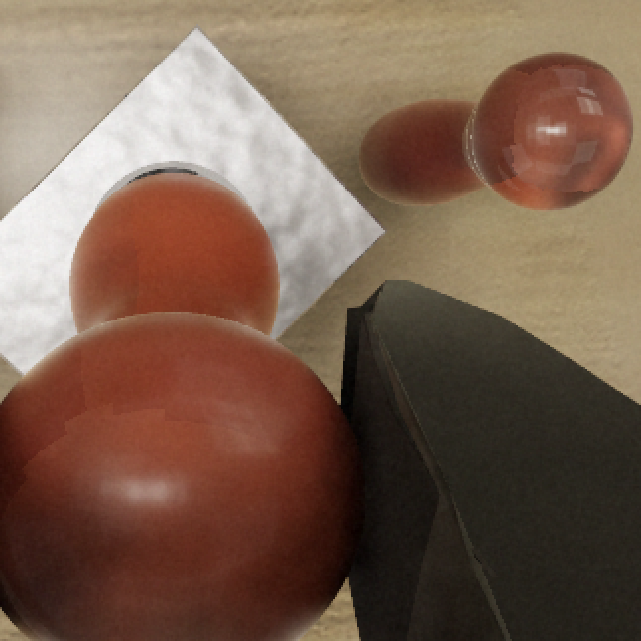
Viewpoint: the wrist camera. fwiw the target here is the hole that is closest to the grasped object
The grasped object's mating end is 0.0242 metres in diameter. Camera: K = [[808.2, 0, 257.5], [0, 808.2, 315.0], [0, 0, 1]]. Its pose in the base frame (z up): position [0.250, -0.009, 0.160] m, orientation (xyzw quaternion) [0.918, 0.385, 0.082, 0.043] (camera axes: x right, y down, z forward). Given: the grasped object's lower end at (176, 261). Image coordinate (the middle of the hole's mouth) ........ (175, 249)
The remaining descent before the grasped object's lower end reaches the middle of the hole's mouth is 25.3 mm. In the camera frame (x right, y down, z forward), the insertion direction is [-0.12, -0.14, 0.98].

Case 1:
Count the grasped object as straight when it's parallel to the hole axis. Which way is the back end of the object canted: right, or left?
It's canted left.

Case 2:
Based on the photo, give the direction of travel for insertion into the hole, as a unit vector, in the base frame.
[0.00, 0.00, -1.00]

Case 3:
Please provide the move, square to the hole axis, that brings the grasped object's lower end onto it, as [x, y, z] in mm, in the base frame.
[0.3, 0.1, 0.0]

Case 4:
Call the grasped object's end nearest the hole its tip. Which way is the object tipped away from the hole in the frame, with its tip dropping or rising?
rising

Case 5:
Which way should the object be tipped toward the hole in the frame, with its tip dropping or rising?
dropping

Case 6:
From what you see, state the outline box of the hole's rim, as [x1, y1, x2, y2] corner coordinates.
[86, 160, 261, 335]

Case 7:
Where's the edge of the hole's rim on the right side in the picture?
(261, 248)

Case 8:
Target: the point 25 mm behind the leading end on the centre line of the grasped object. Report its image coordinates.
(174, 356)

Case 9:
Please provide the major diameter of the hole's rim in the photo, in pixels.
176

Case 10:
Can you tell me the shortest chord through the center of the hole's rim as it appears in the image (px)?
173

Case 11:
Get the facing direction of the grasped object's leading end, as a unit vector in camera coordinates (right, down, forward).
[-0.08, -0.43, 0.90]

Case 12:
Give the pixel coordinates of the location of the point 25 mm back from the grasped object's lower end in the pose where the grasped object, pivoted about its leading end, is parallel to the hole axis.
(181, 282)

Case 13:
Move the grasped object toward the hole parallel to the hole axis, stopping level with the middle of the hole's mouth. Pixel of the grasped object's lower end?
(173, 249)

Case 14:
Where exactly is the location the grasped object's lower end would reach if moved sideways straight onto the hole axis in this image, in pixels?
(178, 262)

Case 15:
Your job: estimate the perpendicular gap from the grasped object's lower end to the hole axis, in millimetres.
0.3
